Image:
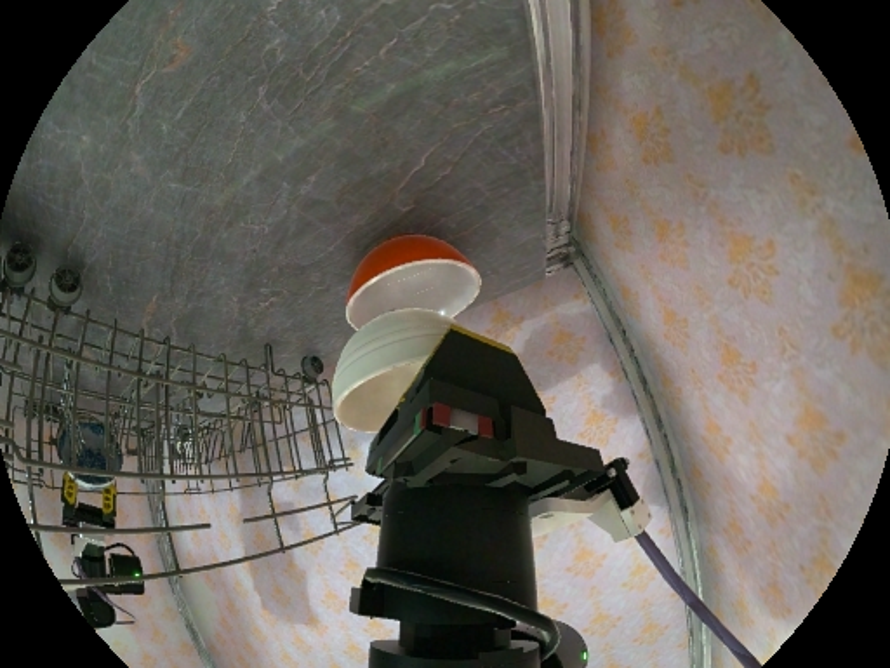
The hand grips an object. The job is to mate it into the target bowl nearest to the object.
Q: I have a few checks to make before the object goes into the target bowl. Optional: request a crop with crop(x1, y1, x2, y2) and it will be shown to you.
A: crop(230, 80, 560, 410)
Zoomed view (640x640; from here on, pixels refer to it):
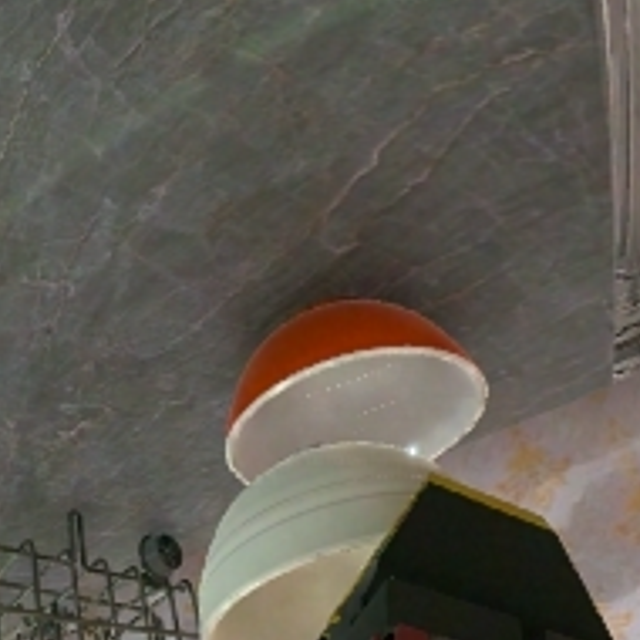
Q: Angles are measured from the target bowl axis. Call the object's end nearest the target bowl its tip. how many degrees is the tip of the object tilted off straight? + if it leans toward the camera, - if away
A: -11.2°
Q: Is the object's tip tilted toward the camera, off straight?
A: No.
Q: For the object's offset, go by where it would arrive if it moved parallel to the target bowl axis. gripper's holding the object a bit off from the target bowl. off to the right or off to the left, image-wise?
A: to the left
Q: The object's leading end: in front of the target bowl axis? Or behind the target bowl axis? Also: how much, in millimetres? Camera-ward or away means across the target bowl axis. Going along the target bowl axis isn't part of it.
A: Unclear from this view: somewhere between 21.0 mm in front and 7.0 mm in front. I'd look again from closer, or from another side.
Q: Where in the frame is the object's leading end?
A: [325, 481]
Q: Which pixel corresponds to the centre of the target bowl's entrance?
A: [360, 434]
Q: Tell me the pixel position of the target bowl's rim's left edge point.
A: [238, 470]
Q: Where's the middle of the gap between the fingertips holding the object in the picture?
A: [438, 502]
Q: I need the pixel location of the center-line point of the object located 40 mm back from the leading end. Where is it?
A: [348, 567]
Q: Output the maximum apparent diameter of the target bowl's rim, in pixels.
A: 255 px
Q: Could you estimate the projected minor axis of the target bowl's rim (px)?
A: 122 px
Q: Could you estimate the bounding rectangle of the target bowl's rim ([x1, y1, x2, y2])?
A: [233, 355, 479, 493]
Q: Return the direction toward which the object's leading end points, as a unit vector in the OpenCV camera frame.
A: [-0.29, -0.80, 0.53]
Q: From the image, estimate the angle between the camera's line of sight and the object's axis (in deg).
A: 54.5 deg
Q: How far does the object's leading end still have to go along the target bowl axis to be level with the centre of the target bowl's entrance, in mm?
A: 22.2 mm
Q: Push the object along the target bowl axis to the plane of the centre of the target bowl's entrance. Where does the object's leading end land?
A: [313, 434]
